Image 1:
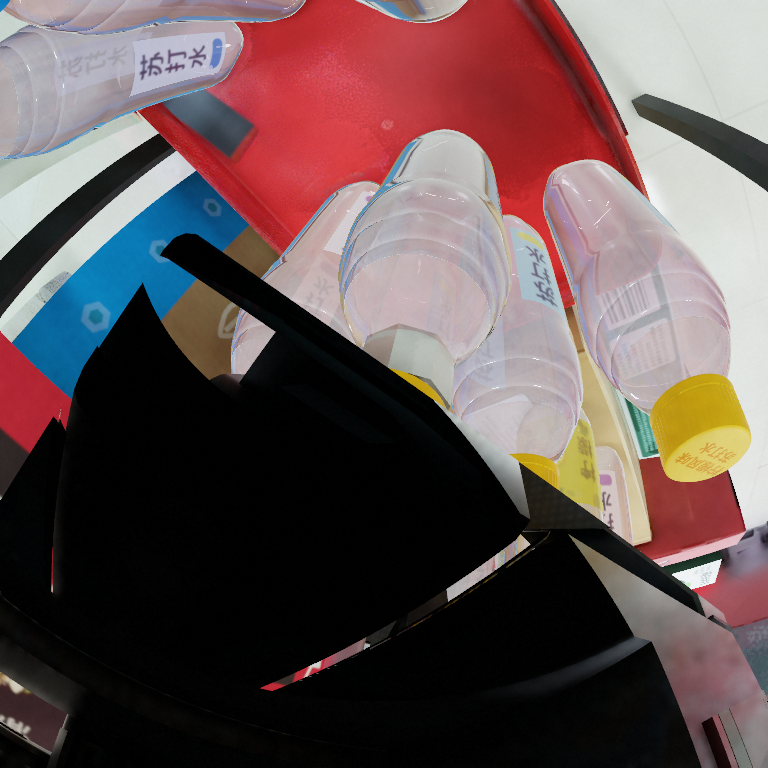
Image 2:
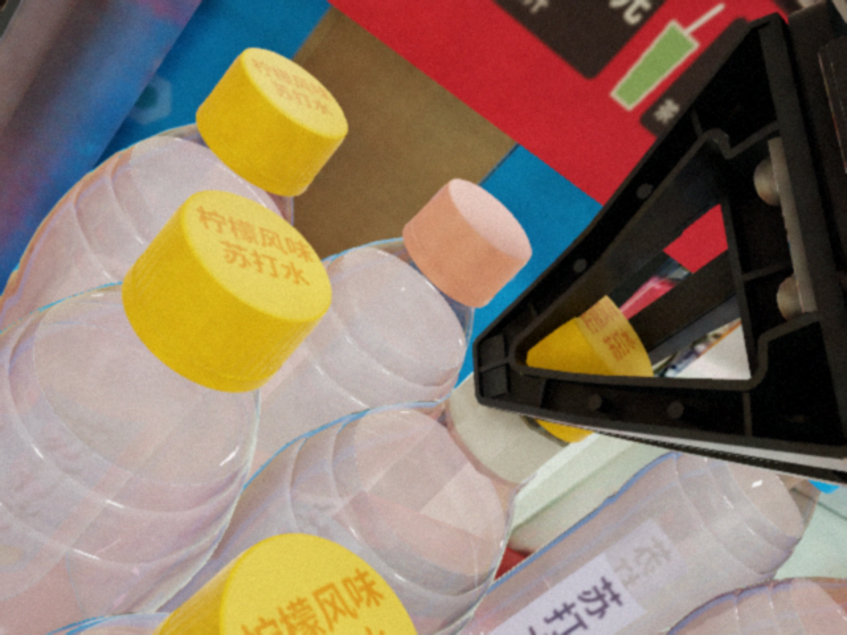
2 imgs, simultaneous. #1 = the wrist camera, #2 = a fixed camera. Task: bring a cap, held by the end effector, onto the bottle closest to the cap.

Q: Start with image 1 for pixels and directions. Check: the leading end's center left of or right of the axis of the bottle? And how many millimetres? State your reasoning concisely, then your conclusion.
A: Leading end at (384, 416), bottle at (397, 405)
Gap along the axis ≈ 2.3 mm
Pushed straight on, it lands at (386, 409)
Its miss has a component of 10.2 px left
Scale that way ≈ 4.05 px/mm
Offset = 10.2 / 4.05 = 2.5 mm
So: Left, 2.5 mm
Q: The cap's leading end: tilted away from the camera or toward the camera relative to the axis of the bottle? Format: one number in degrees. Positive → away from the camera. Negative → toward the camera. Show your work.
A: Leading end at (384, 416)
10 mm back along its center line: (376, 447)
If it were straight, that would be at (376, 450)
The difference has a component of 2.3 px toward the camera
At about 2.27 px/mm, that's 2.3 / 2.27 = 1.0 mm
Its rear end leans asin(1.0 / 10) = 6° that way, so its leading end points away from the camera
So: 6
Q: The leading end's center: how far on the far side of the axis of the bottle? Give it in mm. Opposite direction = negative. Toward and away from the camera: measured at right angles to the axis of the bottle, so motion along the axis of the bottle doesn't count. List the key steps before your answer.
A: Image 1: leading end at (384, 416), bottle at (397, 405)
Image 2: leading end at (540, 378), bottle at (536, 396)
Let g be the gap along the axis, d the offset away from image 1's camera, and s the offset to the right in image 1
s ≈ -2.5 mm
In image 1 it looks 3.3 mm out along the axis: 0.78 g + 0.62 d + 0.01 s = 3.3
In image 2 it looks -2.4 mm across the axis (down is positive): -1.0 d - 0.03 s = -2.4
Solving: g = 2.3 mm, d = 2.5 mm
So: 2.5
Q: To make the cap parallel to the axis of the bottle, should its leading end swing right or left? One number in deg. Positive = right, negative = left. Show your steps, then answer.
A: Leading end at (384, 416)
10 mm back along its center line: (376, 447)
If it were straight, that would be at (376, 450)
The difference has a component of 1.0 px left
At about 4.36 px/mm, that's 1.0 / 4.36 = 0.2 mm
Its rear end leans asin(0.2 / 10) = 1° that way, so its leading end points right
So: -1
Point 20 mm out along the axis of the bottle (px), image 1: (382, 476)
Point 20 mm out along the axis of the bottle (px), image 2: (604, 338)
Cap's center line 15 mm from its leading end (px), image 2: (595, 340)
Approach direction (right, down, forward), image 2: [-0.63, 0.63, 0.45]
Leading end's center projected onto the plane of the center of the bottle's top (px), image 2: (533, 385)
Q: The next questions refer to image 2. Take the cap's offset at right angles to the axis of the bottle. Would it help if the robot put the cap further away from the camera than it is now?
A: No
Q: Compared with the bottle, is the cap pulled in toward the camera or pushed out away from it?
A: Pushed out
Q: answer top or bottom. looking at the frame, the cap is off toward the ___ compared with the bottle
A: top
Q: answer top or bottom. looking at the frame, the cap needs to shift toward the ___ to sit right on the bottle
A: bottom
